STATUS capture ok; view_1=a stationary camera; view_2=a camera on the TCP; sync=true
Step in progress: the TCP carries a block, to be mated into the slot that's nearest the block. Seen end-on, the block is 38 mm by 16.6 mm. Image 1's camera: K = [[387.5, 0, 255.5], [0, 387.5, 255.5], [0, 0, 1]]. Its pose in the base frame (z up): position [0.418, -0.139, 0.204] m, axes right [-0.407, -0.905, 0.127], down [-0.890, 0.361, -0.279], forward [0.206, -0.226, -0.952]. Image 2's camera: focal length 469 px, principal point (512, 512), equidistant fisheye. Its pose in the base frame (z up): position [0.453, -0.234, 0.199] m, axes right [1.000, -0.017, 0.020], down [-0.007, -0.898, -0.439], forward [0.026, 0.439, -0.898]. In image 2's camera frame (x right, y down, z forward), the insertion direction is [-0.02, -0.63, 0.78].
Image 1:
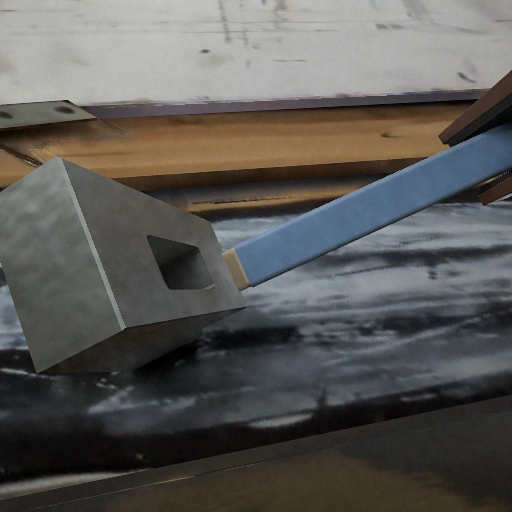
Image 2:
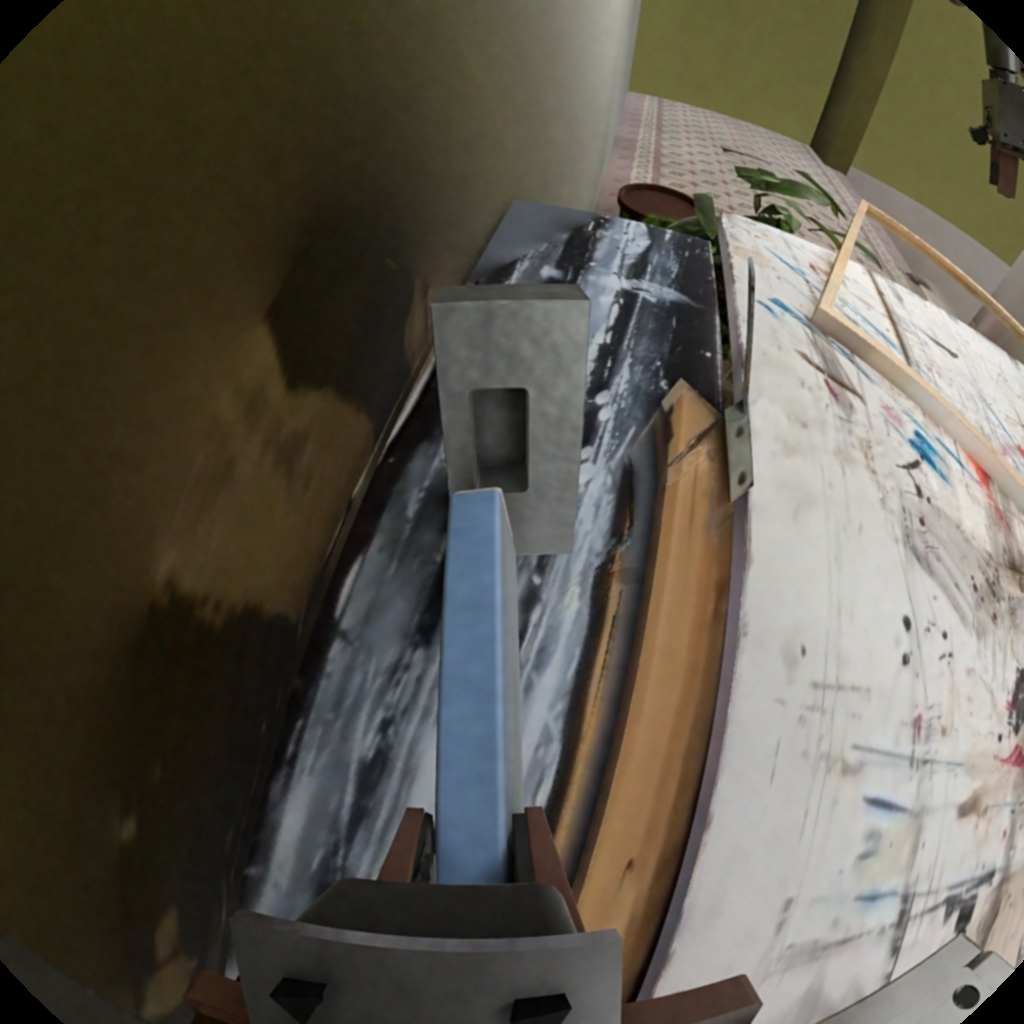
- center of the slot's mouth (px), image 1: (185, 265)
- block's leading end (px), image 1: (232, 273)
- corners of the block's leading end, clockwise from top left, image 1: (221, 253), (227, 258), (241, 289), (238, 292)
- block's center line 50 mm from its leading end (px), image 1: (344, 222)
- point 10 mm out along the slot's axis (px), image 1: (209, 252)
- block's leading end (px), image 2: (485, 515)
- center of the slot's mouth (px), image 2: (500, 443)
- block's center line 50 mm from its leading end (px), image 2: (484, 652)
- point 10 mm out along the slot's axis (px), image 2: (500, 460)
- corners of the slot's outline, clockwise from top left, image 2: (468, 389), (529, 387), (528, 492), (475, 493)
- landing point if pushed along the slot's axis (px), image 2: (485, 502)
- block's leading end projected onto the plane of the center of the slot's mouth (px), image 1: (216, 281)

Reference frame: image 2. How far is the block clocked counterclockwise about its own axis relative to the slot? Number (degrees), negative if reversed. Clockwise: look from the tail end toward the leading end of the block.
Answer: 7.3

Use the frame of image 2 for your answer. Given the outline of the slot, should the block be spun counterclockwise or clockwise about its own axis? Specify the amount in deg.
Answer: clockwise, 7.3°

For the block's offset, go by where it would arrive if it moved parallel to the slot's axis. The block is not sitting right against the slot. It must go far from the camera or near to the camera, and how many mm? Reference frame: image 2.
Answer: Near to the camera, by 24 mm.

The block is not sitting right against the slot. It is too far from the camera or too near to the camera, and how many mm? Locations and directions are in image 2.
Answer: Too far from the camera, by 24 mm.

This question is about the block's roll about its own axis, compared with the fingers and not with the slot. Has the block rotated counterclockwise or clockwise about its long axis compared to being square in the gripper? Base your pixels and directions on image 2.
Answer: counterclockwise

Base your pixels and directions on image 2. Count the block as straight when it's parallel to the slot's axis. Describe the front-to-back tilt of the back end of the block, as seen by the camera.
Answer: Leaning away from the camera

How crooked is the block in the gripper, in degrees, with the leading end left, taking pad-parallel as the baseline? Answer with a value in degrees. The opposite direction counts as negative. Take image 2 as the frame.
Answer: -1.1

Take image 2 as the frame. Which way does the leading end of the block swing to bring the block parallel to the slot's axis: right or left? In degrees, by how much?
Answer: right, 0.5°

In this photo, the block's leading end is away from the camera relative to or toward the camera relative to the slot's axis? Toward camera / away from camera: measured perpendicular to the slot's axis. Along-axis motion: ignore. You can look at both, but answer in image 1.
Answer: away
